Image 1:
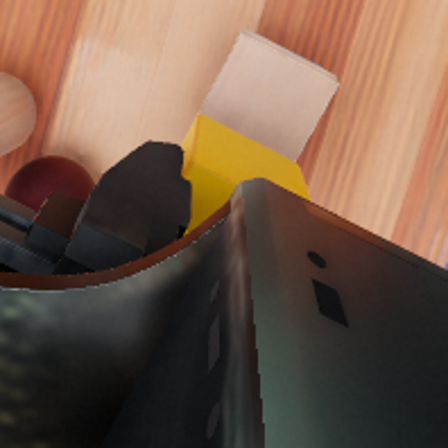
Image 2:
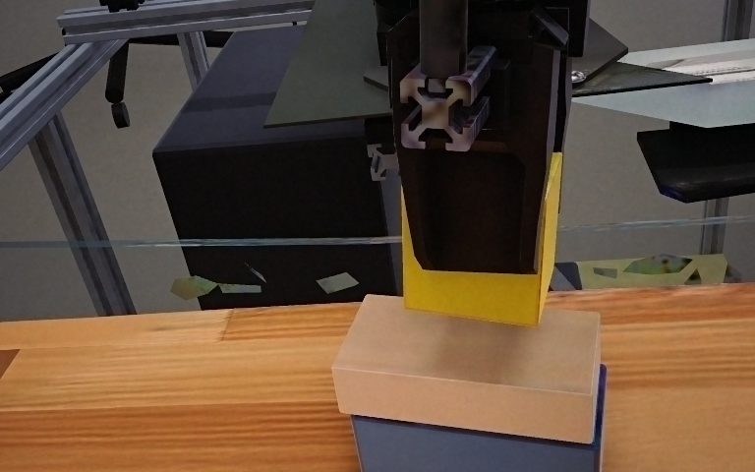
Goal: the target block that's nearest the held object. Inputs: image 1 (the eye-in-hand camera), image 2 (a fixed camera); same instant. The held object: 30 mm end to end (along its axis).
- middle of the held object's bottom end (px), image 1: (220, 188)
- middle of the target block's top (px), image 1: (236, 156)
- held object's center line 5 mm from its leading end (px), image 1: (221, 197)
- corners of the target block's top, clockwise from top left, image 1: (241, 31), (340, 83), (231, 279), (138, 224)
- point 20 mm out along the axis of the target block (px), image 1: (228, 178)
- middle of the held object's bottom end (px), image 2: (481, 289)
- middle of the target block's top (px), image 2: (466, 338)
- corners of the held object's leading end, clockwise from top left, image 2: (433, 255), (553, 269), (538, 329), (402, 310)
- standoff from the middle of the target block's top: 15.4 mm
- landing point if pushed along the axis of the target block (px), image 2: (485, 341)
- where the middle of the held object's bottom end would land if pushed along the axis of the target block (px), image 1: (227, 170)

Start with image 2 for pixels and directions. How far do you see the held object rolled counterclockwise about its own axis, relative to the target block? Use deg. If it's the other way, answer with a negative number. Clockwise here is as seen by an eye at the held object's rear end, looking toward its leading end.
-1

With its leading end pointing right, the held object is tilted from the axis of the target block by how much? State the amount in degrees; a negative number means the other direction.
-6

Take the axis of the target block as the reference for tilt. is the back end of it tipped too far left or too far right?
right

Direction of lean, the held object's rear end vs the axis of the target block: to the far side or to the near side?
far side

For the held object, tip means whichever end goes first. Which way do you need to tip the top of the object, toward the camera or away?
toward

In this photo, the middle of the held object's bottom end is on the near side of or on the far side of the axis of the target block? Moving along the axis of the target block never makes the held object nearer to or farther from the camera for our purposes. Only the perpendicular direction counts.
near side

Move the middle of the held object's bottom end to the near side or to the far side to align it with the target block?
far side

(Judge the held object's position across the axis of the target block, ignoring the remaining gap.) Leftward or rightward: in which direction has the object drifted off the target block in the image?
Rightward

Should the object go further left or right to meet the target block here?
left
